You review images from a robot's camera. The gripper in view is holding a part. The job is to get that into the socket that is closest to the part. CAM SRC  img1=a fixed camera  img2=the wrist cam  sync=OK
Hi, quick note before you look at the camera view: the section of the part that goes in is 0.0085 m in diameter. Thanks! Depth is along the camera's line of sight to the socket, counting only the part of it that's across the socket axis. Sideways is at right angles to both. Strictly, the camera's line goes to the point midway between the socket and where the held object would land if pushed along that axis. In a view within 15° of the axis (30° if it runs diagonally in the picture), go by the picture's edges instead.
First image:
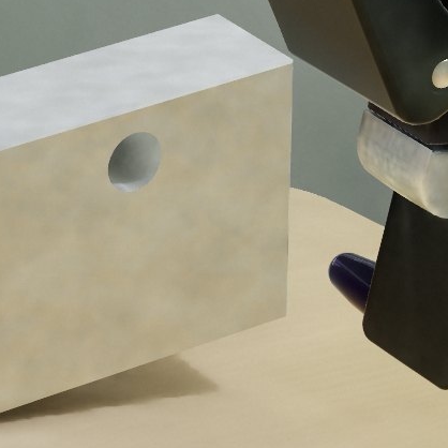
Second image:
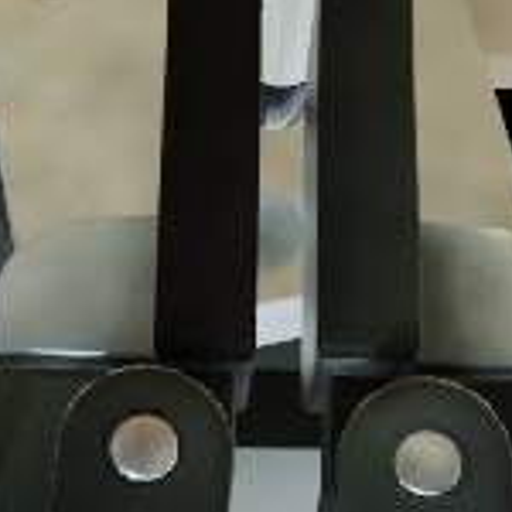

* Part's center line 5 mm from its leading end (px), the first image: (358, 279)
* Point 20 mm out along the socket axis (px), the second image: (267, 177)
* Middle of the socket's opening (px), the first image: (134, 162)
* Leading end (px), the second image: (274, 108)
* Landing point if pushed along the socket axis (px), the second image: (260, 266)
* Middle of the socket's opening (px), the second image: (263, 230)
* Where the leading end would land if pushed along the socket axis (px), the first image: (142, 134)
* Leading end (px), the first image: (338, 265)
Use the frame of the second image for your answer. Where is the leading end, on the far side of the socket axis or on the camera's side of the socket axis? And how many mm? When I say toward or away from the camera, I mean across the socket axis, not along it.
Camera's side, 4.9 mm
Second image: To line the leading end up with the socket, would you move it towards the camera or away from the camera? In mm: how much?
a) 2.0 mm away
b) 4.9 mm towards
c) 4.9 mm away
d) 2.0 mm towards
c
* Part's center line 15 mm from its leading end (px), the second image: (282, 44)
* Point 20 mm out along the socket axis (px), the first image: (204, 209)
